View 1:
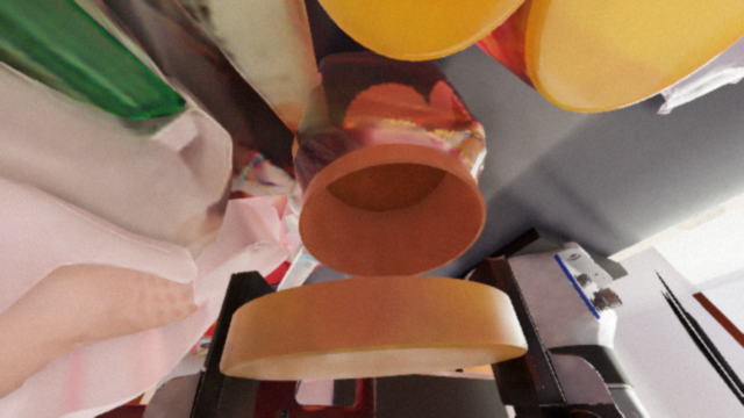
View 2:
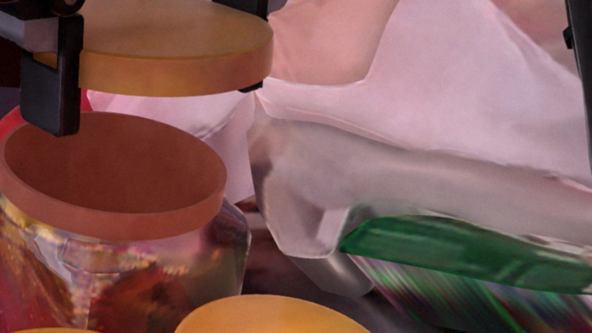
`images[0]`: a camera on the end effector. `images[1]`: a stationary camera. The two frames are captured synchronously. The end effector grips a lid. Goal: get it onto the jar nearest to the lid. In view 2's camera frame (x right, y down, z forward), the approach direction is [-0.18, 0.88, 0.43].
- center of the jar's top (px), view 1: (392, 234)
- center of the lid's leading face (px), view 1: (373, 325)
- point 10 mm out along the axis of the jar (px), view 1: (394, 255)
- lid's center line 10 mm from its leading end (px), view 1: (375, 362)
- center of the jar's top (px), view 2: (115, 159)
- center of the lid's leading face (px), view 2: (149, 57)
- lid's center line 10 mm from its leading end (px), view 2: (150, 26)
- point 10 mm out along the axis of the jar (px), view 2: (118, 132)
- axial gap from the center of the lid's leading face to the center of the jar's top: 34.6 mm
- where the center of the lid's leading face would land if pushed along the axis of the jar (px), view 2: (135, 153)
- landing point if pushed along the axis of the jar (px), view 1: (369, 236)
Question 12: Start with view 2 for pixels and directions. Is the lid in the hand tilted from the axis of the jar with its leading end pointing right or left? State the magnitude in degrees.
right, 5 deg
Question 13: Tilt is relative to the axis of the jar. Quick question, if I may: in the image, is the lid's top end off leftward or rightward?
It is off 5° leftward.
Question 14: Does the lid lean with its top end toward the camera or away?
away
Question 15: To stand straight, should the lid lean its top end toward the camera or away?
toward
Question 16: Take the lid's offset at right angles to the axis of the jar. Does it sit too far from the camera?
Yes.
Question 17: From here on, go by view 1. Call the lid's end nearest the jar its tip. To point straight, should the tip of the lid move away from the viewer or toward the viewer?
away
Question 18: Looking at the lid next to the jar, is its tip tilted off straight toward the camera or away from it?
Its tip is tilted off toward the camera.
